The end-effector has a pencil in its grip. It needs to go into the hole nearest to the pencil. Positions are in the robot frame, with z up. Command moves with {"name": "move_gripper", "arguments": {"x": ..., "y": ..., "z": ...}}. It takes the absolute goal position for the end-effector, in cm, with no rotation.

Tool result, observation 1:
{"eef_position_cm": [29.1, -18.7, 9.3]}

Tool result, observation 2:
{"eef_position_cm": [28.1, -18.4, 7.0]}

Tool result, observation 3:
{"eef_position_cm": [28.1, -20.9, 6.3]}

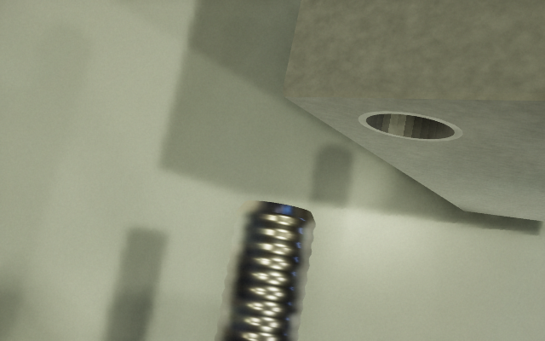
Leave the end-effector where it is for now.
{"name": "move_gripper", "arguments": {"x": 28.1, "y": -20.9, "z": 6.3}}
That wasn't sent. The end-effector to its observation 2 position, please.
{"name": "move_gripper", "arguments": {"x": 28.1, "y": -18.4, "z": 7.0}}
